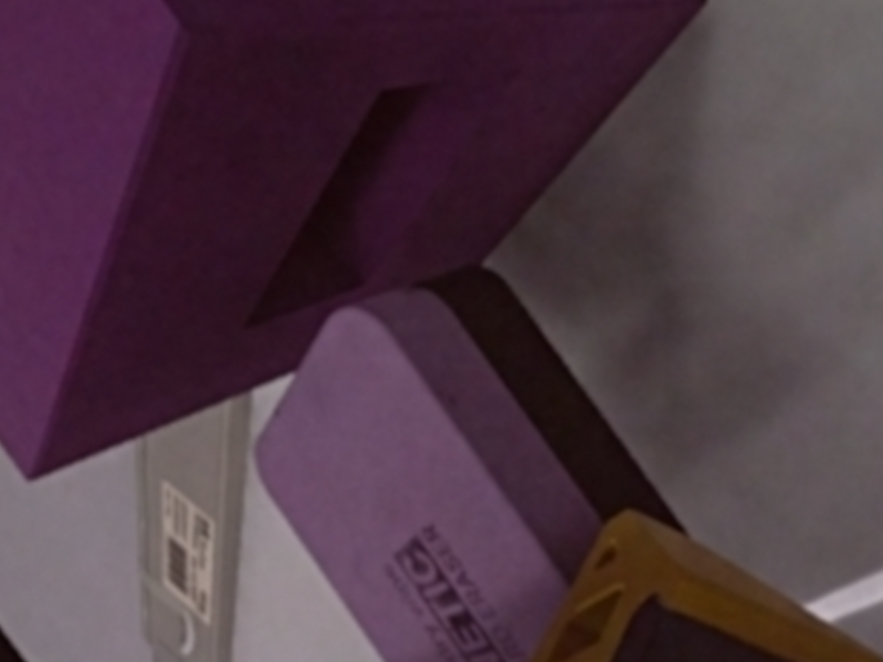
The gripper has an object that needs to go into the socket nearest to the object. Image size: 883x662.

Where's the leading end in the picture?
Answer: (350, 352)

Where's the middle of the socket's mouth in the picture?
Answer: (370, 209)

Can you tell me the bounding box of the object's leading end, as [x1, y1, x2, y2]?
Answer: [253, 259, 454, 429]

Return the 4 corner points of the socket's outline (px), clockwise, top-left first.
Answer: (381, 87), (521, 69), (363, 287), (240, 331)

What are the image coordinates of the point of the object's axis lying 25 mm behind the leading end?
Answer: (436, 475)

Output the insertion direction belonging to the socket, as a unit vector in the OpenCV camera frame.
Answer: [-0.59, -0.81, -0.01]

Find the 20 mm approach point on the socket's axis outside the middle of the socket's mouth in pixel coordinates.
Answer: (448, 317)

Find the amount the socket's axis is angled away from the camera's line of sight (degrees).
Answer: 69

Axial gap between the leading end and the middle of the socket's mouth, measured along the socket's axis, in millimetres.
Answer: 12.5 mm

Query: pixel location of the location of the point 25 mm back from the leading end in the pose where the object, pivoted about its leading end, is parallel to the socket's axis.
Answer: (438, 475)

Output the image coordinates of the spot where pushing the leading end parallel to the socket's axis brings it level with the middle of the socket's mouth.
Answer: (305, 290)

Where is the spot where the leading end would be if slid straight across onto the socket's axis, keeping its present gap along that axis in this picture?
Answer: (418, 277)

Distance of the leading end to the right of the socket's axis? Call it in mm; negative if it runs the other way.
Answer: -15.7

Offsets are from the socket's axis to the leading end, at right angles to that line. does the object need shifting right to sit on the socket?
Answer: yes

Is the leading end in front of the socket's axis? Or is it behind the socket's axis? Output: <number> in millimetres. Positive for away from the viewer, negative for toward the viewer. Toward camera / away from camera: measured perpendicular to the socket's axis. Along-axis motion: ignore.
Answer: 11.4

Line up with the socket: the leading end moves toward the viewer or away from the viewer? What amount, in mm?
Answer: 11.4 mm toward

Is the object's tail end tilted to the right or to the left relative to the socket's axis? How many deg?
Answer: 0 degrees

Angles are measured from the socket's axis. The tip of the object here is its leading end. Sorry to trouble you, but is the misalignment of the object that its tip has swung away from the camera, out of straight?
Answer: Yes

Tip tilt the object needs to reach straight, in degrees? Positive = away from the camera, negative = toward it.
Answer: -4°
